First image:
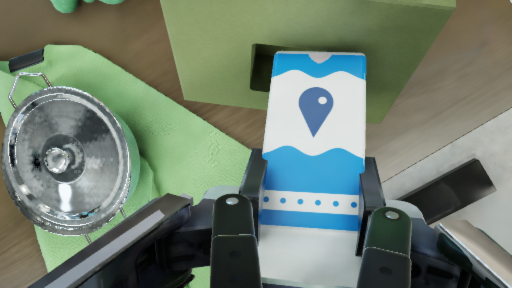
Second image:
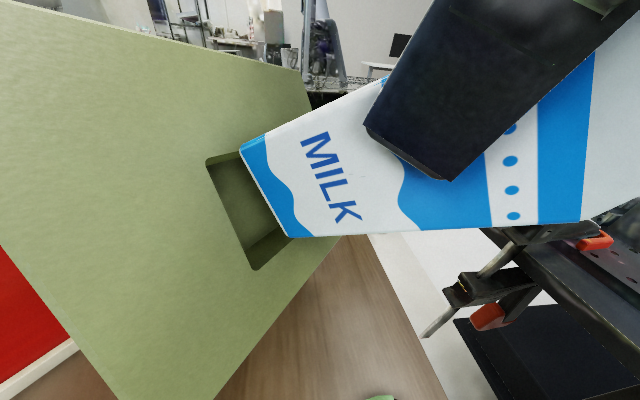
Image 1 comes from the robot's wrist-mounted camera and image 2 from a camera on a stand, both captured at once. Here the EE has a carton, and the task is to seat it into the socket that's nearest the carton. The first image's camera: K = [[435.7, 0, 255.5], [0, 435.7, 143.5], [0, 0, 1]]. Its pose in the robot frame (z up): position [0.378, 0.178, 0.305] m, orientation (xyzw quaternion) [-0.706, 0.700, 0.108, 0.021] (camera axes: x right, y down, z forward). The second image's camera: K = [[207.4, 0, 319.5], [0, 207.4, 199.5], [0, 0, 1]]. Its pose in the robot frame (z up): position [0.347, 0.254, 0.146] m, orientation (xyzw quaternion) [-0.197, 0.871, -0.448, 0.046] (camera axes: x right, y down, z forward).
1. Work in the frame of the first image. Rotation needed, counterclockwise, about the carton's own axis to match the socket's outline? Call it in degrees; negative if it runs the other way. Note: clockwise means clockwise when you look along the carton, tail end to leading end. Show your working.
Across its leading end, its midline runs from (278,72) to (360,74)
Matched to the socket, that would run from (278,69) to (359,78)
So it's rolled about 10° counterclockwise
So: -10
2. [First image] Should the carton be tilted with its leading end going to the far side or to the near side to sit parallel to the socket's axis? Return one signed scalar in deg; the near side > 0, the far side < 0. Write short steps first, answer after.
If it were straight, the carton would be seen about 56° from end-on
It's seen about 57° from end-on
Its tail end leans 57 - 56 = 1° to the far side, so its leading end points to the near side
So: -1
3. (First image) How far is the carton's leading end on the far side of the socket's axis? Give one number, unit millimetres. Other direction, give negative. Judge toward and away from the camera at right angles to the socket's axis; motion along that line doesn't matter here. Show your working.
The first image: leading end at (319,73), socket at (292,73)
The second image: leading end at (288,176), socket at (271,197)
Let g be the gap along the axis, d the offset away from the first image's camera, and s the offset to the right in the first image
s ≈ 12.4 mm
In the first image it looks -1.1 mm out along the axis: 0.84 g + 0.55 d - 0.02 s = -1.1
In the second image it looks -7.5 mm across the axis (down is positive): 0.96 d - 0.28 s = -7.5
Solving: g = 1.7 mm, d = -4.2 mm
So: -4.2
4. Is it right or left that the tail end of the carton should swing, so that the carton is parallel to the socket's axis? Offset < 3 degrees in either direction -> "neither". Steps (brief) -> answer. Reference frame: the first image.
Leading end at (319,73)
50 mm back along its center line: (312,175)
If it were straight, that would be at (311,175)
The difference has a component of 1.3 px right
At about 2.43 px/mm, that's 1.3 / 2.43 = 0.5 mm
Its tail end leans asin(0.5 / 50) = 1° that way, so its leading end points left
So: neither
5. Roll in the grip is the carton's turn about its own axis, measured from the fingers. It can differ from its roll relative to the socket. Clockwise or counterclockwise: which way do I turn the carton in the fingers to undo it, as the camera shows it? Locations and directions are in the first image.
clockwise
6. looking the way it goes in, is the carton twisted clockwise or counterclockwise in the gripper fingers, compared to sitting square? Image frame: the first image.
counterclockwise
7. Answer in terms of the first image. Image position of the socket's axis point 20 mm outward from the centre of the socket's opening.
(288,110)
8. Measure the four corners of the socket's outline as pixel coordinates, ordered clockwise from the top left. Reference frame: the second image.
(200,158), (285,140), (314,220), (254,273)
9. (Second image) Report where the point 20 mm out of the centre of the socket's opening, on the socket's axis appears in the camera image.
(312,188)
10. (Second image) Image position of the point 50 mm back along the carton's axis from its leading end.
(414,141)
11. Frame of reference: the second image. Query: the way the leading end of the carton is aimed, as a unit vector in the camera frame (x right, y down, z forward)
[-0.83, 0.14, 0.54]
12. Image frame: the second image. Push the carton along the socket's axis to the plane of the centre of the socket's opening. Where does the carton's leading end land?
(285,176)
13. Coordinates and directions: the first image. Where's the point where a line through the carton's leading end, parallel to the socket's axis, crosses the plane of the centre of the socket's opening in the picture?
(319,70)
